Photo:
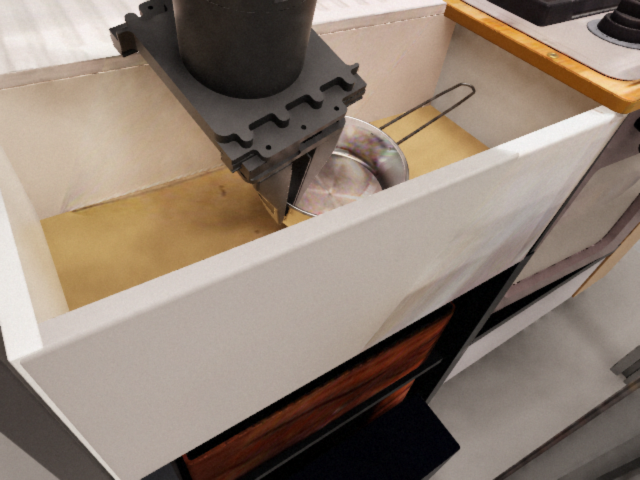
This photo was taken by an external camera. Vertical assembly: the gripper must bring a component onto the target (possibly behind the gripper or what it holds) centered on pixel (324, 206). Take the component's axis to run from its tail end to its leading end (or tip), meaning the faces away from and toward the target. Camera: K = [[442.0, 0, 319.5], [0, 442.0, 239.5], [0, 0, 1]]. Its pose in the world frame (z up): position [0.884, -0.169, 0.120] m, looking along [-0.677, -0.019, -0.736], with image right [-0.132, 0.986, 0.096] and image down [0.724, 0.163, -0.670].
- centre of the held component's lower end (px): (328, 193)
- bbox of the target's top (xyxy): [38, 103, 555, 422]
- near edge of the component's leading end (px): (321, 241)
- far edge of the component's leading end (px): (335, 152)
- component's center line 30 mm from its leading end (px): (334, 162)
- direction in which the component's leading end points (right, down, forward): [-0.11, 0.58, 0.80]
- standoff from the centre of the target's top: 11.9 mm
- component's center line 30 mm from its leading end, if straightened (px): (333, 159)
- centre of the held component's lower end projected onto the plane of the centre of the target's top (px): (327, 205)

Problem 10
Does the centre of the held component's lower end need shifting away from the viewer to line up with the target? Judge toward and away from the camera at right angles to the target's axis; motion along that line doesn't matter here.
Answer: no

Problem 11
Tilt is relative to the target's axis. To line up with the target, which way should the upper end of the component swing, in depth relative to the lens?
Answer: Away from the lens

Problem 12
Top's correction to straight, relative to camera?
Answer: 6° away from the camera.

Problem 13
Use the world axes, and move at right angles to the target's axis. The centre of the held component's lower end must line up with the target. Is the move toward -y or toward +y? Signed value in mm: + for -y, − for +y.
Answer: 1.5

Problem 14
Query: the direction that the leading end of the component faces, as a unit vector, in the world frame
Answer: [-0.11, -0.03, -0.99]

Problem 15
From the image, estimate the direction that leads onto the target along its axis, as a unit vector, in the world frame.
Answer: [0.00, 0.00, -1.00]

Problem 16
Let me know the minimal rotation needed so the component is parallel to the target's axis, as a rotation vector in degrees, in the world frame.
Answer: [2, -6, 0]

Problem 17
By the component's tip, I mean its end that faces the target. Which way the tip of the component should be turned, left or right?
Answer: It should be turned to the right.

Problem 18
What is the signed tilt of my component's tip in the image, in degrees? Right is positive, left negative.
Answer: -2°
